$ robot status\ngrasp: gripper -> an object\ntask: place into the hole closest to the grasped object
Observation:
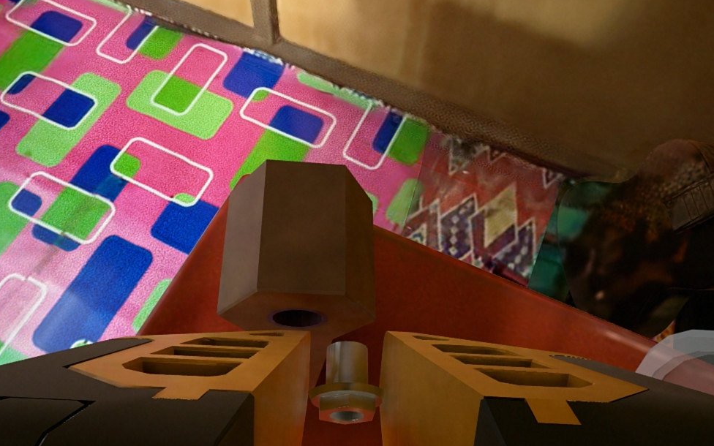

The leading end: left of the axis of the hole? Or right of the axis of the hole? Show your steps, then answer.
Leading end at (347, 349), hole at (297, 318)
Gap along the axis ≈ 6.1 mm
Pushed straight in, it lands at (347, 319)
Its miss has a component of 49.5 px right
Scale that way ≈ 5.02 px/mm
Offset = 49.5 / 5.02 = 9.9 mm
So: Right
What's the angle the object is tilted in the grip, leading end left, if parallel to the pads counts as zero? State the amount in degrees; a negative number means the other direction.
2
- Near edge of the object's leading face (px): (348, 341)
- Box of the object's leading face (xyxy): [327, 341, 367, 356]
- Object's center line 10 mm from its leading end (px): (346, 400)
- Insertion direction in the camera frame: [-0.01, -0.88, 0.47]
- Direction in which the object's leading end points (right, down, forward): [0.00, -0.84, 0.55]
